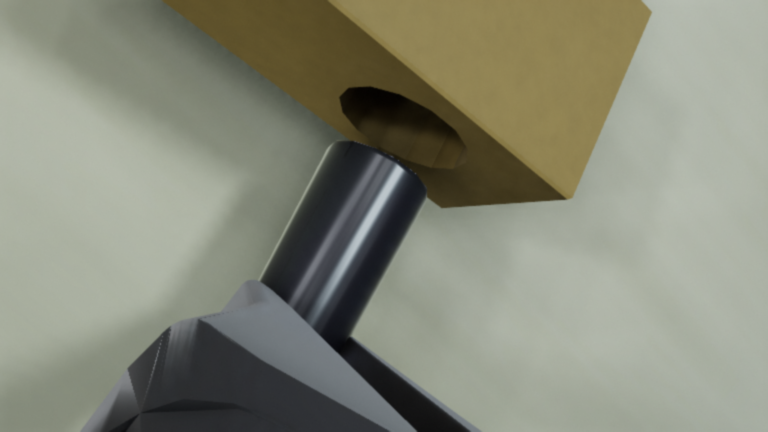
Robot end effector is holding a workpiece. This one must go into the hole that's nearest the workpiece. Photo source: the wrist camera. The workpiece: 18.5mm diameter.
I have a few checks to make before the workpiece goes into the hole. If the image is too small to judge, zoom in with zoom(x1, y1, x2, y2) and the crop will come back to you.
zoom(170, 0, 540, 370)
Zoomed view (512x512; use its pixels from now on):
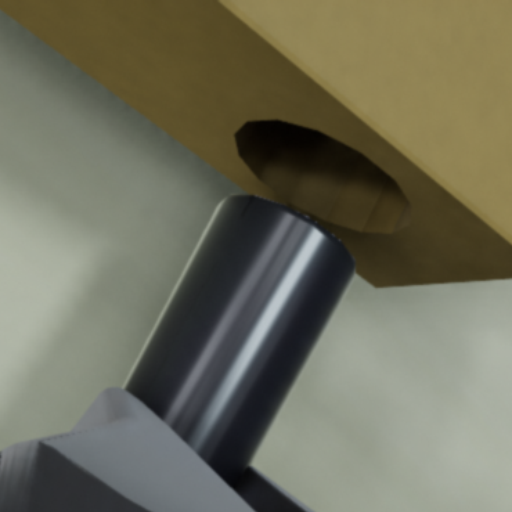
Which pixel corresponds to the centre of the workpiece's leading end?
x=289, y=236
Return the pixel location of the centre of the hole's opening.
x=322, y=179
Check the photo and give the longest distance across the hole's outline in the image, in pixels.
194
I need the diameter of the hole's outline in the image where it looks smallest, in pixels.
77
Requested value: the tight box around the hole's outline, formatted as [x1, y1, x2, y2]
[234, 120, 411, 233]
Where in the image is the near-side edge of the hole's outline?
x=342, y=141
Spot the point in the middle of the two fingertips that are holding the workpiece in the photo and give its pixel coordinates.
x=150, y=468
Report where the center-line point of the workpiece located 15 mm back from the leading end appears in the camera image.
x=231, y=343
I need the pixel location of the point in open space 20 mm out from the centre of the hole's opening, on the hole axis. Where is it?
x=245, y=327
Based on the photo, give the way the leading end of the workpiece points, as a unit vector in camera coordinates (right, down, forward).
[0.45, -0.85, 0.28]
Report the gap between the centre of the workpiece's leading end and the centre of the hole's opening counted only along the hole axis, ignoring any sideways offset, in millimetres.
6.0
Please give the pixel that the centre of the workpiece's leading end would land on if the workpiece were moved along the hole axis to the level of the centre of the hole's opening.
x=310, y=195
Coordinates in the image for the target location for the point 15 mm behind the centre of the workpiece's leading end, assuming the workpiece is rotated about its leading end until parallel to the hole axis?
x=233, y=344
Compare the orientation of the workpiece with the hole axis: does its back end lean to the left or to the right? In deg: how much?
1 deg left
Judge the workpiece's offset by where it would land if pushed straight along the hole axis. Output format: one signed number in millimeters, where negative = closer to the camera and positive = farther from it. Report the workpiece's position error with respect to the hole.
5.8
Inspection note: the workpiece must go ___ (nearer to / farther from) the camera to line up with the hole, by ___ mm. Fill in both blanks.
Nearer to, 5.8 mm
